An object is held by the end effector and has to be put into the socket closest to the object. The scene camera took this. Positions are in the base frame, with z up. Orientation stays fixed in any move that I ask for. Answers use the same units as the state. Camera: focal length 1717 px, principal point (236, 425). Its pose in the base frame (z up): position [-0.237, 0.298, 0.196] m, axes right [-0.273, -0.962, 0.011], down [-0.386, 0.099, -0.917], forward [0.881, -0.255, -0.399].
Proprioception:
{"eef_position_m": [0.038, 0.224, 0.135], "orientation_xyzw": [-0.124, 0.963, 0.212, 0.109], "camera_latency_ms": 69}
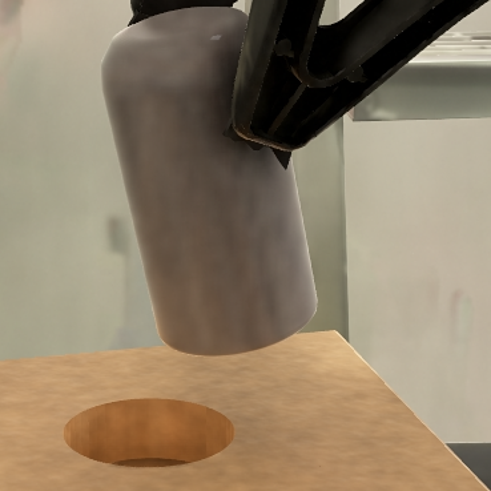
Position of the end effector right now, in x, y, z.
[0.038, 0.224, 0.135]
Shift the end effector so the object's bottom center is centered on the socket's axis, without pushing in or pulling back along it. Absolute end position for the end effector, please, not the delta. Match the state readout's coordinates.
[0.031, 0.242, 0.135]
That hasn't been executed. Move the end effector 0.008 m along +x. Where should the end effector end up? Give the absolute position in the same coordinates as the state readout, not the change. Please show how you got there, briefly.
Now at [0.038, 0.224, 0.135]
Move by [0.008, 0.000, 0.000]
x: 0.038 + 0.008 = 0.046
y: 0.224 + 0.000 = 0.224
z: 0.135 + 0.000 = 0.135
Answer: [0.046, 0.224, 0.135]
